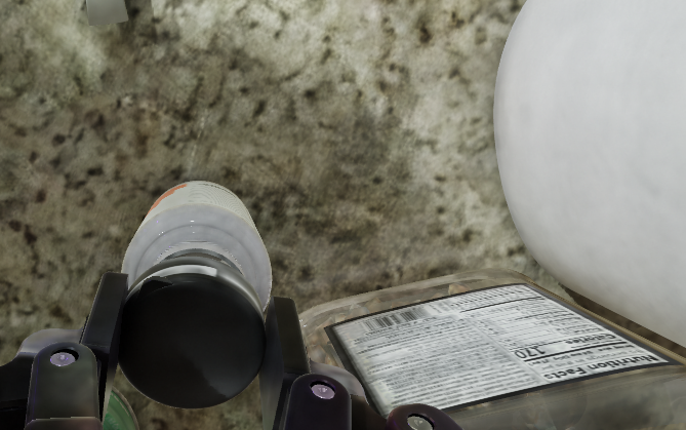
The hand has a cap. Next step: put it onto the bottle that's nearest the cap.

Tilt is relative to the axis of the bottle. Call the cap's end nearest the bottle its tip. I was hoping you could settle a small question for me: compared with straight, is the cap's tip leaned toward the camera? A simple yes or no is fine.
Yes

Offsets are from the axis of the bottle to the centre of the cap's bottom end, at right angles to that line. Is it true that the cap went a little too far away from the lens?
Yes

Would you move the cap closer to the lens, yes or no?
Yes
